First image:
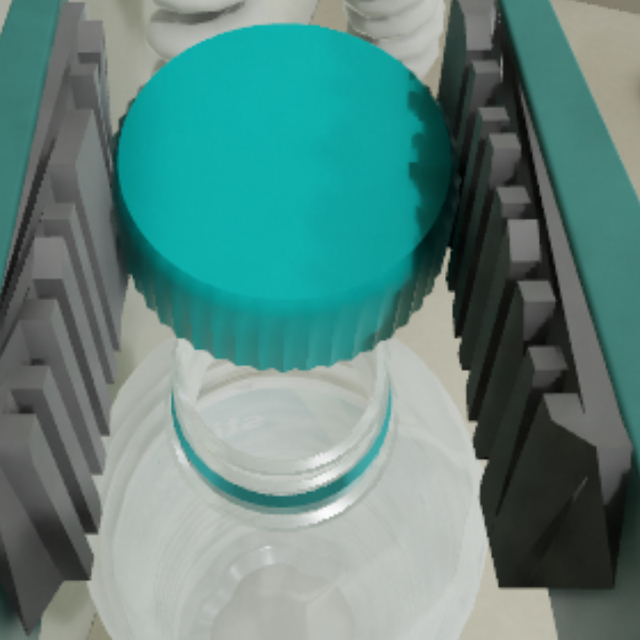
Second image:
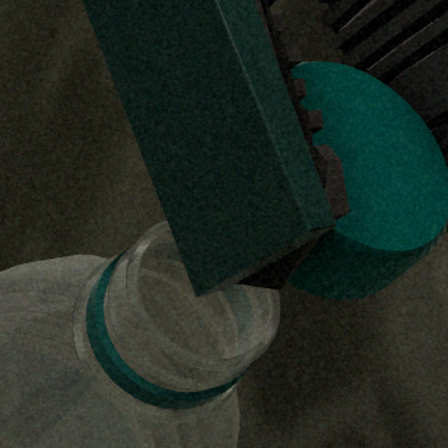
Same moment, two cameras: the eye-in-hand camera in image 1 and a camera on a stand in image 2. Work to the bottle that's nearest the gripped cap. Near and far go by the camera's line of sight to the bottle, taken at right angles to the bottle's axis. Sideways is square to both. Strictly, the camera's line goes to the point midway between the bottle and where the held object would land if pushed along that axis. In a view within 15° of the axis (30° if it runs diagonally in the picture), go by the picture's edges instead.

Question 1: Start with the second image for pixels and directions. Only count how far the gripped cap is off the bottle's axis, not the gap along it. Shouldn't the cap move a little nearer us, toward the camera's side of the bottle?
No

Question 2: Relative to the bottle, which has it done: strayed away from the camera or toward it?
toward

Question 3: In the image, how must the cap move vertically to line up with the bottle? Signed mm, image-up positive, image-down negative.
+1.3 mm

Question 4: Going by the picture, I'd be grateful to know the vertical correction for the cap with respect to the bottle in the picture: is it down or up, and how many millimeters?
Up, 1.3 mm
